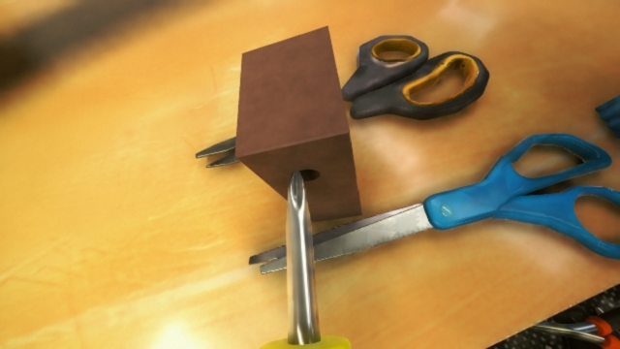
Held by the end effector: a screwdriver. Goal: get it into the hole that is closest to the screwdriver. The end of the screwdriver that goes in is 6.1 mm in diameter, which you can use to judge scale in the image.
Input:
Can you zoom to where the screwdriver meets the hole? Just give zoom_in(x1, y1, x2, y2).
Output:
zoom_in(170, 110, 370, 310)
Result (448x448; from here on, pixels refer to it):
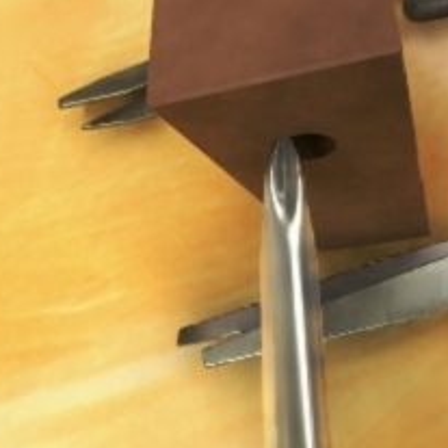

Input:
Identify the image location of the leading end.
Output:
[283, 143]

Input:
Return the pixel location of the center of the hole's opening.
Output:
[306, 147]

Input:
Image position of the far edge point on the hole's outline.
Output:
[306, 160]

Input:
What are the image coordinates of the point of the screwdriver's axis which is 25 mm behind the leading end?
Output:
[293, 367]

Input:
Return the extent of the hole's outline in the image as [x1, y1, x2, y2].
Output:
[276, 133, 336, 160]

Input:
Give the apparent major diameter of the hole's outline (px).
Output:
61 px

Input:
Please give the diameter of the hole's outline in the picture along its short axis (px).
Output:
26 px

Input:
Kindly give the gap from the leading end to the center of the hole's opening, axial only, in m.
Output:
0.001 m

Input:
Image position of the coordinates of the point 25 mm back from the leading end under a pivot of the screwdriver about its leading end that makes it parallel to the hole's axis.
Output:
[298, 367]

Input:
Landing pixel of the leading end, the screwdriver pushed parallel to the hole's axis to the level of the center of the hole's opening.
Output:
[282, 136]

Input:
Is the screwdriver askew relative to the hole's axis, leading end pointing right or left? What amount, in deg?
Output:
right, 1 degree

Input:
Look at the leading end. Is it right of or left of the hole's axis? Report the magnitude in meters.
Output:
left, 0.003 m

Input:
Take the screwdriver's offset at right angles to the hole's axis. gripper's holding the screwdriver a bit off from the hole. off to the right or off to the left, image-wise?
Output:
to the left

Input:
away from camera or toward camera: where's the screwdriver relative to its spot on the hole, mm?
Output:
toward camera, 4 mm

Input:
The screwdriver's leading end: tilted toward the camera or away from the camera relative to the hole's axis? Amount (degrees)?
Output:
away, 4 degrees

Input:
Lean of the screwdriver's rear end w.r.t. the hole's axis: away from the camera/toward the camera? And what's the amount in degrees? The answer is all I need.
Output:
toward, 4 degrees

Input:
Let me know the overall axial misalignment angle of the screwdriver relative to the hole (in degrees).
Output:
4 degrees
